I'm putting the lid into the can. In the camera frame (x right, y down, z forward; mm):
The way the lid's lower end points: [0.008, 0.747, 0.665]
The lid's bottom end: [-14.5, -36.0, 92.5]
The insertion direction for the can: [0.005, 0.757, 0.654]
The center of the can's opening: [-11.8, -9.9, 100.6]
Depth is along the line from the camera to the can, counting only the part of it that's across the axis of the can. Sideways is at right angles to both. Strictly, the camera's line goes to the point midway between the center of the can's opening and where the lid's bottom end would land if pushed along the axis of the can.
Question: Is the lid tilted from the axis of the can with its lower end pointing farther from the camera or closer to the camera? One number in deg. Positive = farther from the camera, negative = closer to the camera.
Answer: 0.8

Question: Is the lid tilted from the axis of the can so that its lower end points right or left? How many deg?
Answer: right, 0.3°

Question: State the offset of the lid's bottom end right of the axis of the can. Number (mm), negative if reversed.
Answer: -1.0

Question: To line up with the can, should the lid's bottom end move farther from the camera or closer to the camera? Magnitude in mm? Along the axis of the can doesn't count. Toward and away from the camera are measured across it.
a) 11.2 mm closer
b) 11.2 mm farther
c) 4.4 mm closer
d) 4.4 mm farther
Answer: a
